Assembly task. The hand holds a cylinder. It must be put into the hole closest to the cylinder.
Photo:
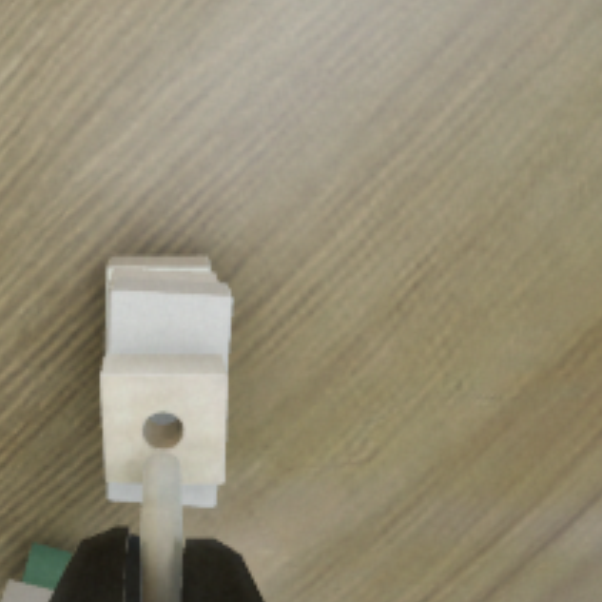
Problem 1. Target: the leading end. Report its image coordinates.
[162, 466]

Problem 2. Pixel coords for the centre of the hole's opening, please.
[162, 431]

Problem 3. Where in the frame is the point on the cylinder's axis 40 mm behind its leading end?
[161, 590]

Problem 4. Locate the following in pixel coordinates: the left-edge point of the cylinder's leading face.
[143, 466]

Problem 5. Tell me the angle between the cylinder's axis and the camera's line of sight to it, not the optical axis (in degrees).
36.7 deg

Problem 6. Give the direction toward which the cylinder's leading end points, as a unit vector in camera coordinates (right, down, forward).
[0.00, -0.46, 0.89]

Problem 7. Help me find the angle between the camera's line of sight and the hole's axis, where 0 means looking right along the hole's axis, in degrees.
24.5 deg

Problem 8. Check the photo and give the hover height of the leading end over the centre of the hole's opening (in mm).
9.1 mm

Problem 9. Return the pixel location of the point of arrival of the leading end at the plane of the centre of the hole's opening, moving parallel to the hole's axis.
[162, 449]

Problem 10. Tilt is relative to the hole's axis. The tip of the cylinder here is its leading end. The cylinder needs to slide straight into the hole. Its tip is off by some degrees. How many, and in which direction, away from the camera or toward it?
9.6 degrees, toward the camera.

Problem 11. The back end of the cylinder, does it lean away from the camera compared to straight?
Yes

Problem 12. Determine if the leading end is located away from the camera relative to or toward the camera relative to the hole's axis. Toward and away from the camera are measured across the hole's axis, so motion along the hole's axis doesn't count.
away
